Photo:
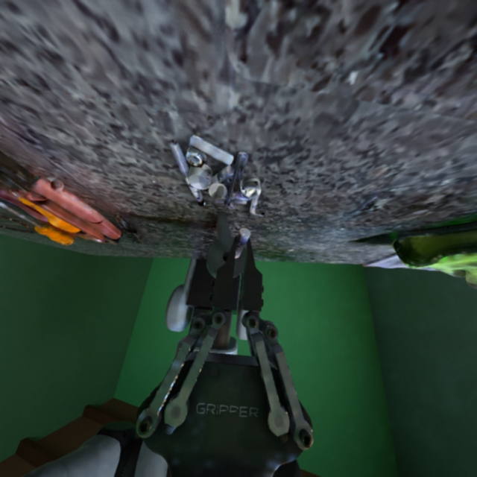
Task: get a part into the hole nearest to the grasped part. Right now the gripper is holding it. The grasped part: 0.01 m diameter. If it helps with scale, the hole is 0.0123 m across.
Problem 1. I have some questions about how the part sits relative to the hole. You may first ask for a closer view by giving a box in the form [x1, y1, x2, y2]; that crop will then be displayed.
[200, 200, 300, 300]
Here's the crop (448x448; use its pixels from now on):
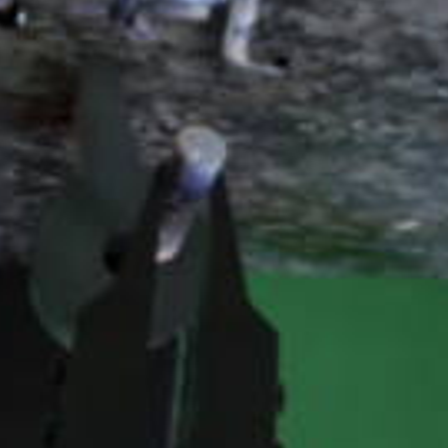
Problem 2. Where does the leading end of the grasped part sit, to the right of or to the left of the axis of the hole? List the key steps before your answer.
Leading end at [156, 242], hole at [125, 253]
Gap along the axis ≈ 10.5 mm
Pushed straight in, it lands at [149, 251]
Its miss has a component of 23.9 px to the right
Scale that way ≈ 3.9 px/mm
Offset = 23.9 / 3.9 = 6.1 mm
Answer: right
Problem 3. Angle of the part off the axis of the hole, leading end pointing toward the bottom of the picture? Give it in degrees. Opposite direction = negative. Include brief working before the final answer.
Leading end at [156, 242]
30 mm back along its center line: [184, 183]
If it were straight, that would be at [182, 209]
The difference has a component of 27.0 px toward the top of the picture
At about 4.71 px/mm, that's 27.0 / 4.71 = 5.7 mm
Its tail end leans asin(5.7 / 30) = 11° that way, so its leading end points toward the bottom of the picture
Answer: 11
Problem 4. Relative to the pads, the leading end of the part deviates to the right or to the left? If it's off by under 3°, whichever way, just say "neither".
left
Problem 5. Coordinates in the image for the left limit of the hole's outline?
[101, 252]
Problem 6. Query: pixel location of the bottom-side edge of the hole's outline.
[125, 277]
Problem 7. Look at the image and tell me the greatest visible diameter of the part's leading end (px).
41 px
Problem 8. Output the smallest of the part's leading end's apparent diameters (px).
36 px
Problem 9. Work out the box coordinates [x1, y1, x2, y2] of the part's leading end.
[136, 223, 177, 261]
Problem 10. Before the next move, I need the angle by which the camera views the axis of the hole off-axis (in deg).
14°
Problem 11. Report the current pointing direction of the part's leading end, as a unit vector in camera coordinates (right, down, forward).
[-0.20, 0.49, 0.85]
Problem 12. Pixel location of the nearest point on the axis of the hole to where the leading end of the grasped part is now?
[131, 244]
